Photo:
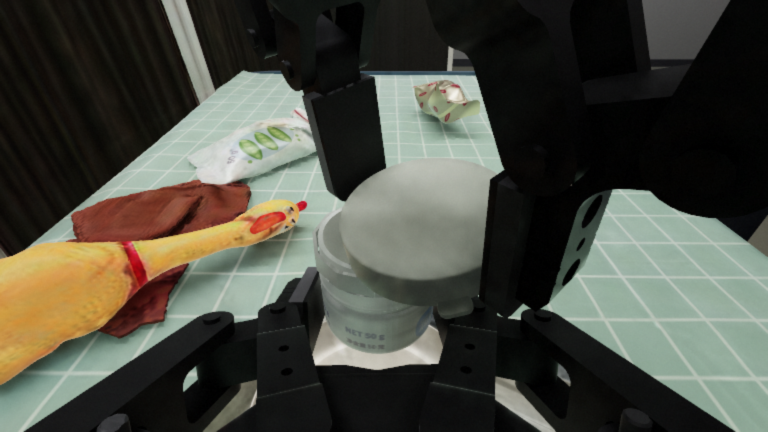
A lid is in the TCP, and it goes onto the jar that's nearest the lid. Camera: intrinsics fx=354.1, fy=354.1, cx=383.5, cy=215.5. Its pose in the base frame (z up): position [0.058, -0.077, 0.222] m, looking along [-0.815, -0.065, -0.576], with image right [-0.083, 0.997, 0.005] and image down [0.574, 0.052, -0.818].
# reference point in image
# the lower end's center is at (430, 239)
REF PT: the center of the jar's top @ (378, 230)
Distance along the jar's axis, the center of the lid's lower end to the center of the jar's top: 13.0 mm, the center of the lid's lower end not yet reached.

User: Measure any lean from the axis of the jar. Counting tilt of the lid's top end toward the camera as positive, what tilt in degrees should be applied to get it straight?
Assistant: -7°
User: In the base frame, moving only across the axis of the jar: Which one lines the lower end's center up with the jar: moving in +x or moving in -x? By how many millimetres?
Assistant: -x, 19.7 mm
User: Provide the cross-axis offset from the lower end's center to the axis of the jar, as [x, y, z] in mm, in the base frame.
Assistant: [-19.7, -18.4, 0.0]
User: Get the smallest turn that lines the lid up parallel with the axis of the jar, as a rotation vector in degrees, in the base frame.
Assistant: [-9, -8, 0]
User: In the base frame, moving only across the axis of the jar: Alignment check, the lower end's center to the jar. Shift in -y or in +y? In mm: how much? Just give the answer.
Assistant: -y, 18.4 mm
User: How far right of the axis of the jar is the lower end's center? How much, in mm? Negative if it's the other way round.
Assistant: 18.1
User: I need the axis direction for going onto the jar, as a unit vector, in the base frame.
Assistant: [0.00, 0.00, -1.00]
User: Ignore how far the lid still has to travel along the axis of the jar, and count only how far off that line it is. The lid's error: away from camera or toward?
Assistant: Toward the camera.
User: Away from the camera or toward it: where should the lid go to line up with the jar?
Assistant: Away from it
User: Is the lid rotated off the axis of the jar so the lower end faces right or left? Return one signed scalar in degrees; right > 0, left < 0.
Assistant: 9
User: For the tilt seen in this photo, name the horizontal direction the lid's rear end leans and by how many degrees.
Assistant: Left, 9°
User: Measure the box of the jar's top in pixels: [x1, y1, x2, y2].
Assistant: [317, 198, 438, 272]
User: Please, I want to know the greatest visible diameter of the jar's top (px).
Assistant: 121 px
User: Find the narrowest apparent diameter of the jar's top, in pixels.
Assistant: 73 px
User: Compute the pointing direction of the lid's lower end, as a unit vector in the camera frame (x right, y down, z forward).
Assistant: [0.16, 0.73, 0.66]
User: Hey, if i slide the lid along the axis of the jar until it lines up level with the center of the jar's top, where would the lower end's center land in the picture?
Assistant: (427, 269)
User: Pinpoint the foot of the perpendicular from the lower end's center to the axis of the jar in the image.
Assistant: (378, 202)
